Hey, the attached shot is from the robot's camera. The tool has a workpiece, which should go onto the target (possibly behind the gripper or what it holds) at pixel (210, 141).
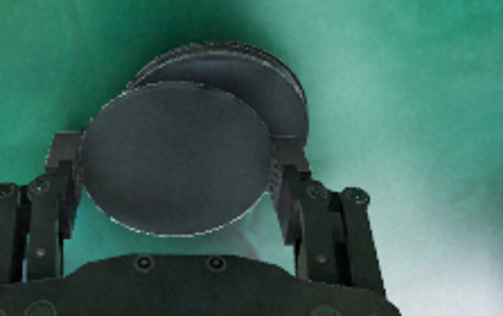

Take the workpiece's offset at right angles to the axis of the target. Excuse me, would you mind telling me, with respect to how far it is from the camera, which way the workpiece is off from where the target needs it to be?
Too far from the camera
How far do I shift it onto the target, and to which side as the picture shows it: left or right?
12 mm to the right
